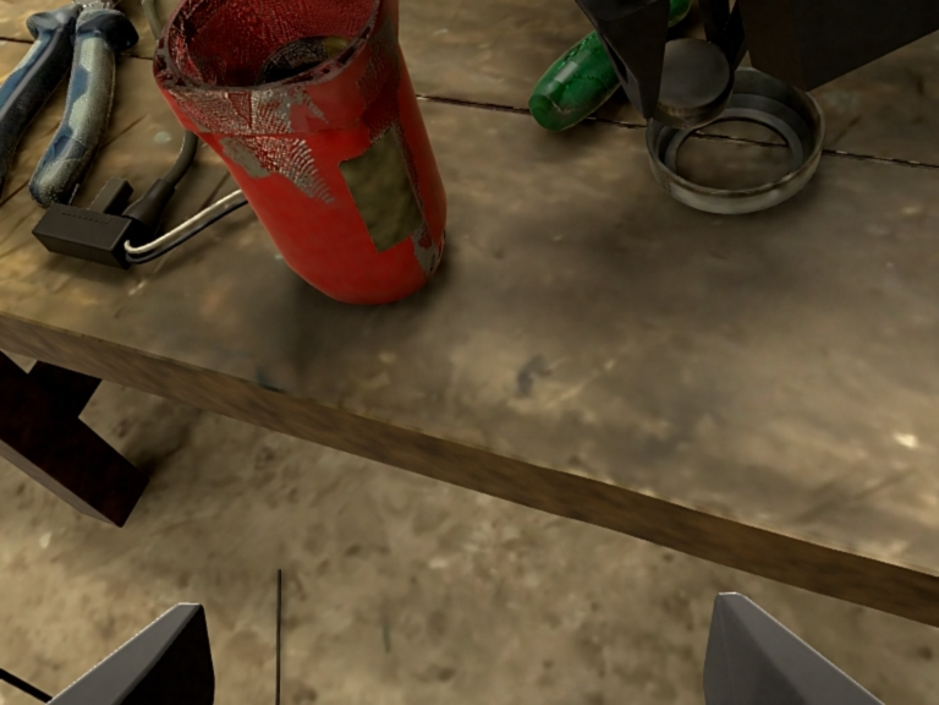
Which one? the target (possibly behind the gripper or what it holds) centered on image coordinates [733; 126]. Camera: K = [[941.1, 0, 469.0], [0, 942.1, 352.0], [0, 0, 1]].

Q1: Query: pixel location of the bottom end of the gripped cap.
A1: [685, 91]

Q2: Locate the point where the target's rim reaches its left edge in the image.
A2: [650, 130]

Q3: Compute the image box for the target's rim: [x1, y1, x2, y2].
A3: [651, 69, 820, 189]

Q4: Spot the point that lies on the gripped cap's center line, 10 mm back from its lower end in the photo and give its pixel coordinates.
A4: [687, 74]

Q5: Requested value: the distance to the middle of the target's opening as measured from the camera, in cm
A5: 36.2 cm

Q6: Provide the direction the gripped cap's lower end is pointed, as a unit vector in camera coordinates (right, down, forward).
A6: [0.15, 0.33, 0.93]

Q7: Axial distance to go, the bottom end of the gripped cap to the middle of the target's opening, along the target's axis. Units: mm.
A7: 13 mm

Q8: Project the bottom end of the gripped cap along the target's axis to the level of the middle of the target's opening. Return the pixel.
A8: [685, 118]

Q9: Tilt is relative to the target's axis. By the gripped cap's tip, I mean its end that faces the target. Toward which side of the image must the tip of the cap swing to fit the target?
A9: Right

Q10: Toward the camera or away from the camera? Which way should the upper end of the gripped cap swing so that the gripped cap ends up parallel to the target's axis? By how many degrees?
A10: 12.5° away

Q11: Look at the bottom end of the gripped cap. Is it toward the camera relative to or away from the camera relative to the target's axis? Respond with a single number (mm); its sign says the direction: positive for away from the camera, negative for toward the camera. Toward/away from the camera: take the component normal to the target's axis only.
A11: 5

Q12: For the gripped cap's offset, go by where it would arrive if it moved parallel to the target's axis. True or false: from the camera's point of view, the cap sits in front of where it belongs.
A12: False
